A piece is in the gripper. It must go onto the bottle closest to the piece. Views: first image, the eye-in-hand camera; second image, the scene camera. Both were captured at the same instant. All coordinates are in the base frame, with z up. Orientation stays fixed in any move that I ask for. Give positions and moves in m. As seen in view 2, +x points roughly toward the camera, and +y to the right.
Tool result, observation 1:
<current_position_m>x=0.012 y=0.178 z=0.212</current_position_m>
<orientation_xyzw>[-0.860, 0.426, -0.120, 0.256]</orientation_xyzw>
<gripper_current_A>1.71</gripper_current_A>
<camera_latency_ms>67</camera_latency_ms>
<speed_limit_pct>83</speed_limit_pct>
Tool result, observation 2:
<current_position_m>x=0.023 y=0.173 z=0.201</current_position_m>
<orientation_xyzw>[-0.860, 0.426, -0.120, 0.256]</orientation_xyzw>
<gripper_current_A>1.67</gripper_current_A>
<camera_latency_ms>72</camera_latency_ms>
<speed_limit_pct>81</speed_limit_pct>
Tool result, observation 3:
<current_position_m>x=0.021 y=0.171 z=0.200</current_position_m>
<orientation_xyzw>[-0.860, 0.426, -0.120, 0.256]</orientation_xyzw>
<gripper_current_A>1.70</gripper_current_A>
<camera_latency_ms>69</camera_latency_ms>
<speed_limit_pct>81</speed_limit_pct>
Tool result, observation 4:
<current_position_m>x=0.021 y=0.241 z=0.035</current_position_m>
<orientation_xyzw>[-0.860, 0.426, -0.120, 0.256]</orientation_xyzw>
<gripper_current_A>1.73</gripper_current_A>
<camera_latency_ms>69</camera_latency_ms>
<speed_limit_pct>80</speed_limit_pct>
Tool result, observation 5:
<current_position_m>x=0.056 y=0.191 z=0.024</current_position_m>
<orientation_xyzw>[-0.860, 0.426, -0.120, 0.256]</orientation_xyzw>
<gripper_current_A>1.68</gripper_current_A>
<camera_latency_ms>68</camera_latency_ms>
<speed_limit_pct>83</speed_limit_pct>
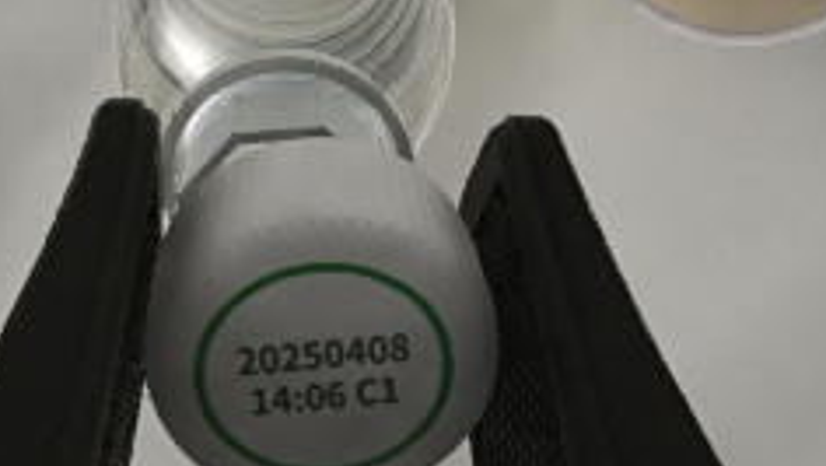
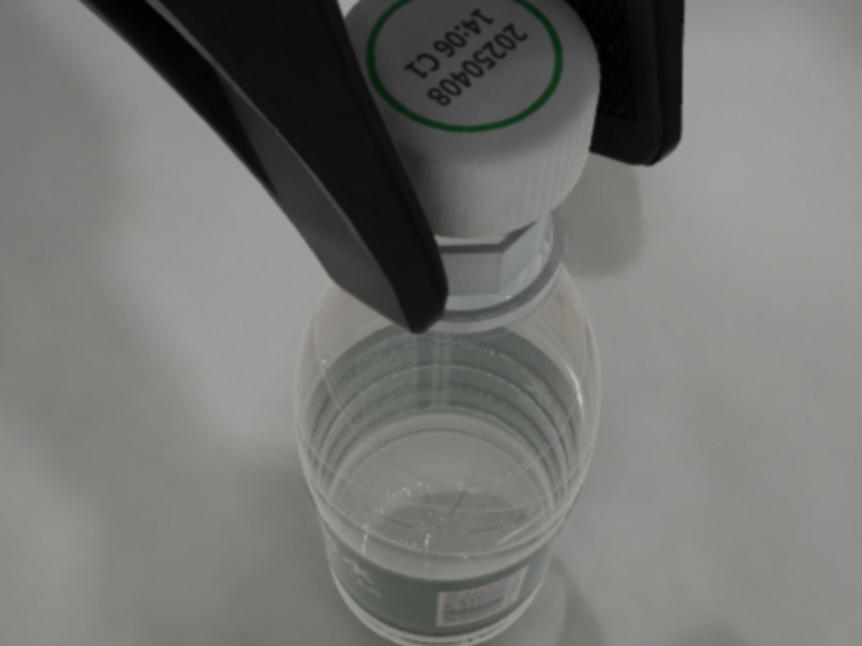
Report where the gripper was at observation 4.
x=0.021 y=0.241 z=0.035
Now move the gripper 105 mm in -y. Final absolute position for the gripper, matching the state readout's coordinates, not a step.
x=0.056 y=0.086 z=0.024
